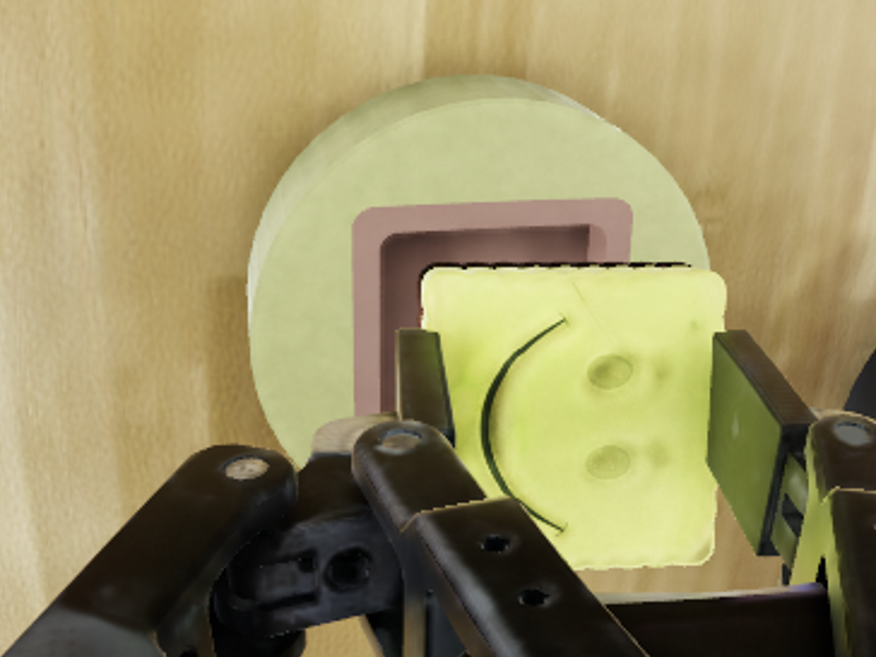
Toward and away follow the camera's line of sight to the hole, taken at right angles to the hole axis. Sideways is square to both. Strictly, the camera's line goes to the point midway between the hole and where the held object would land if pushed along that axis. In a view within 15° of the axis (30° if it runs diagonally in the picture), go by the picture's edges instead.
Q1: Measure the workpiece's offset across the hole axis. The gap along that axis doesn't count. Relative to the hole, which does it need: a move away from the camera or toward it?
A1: away
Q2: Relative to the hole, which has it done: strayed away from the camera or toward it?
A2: toward
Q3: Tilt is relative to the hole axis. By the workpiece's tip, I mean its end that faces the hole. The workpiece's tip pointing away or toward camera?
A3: away
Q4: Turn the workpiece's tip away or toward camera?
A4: toward
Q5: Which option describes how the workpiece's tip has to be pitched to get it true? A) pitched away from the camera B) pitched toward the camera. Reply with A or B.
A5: B
